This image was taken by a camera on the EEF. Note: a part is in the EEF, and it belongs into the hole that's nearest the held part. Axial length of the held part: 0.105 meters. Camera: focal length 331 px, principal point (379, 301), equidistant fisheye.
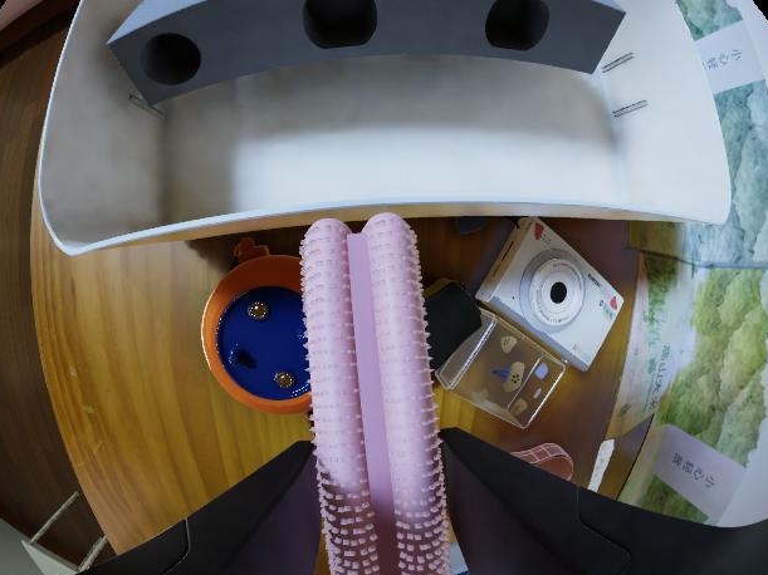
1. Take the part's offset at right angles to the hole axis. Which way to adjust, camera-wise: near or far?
Near.

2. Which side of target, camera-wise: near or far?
Far.
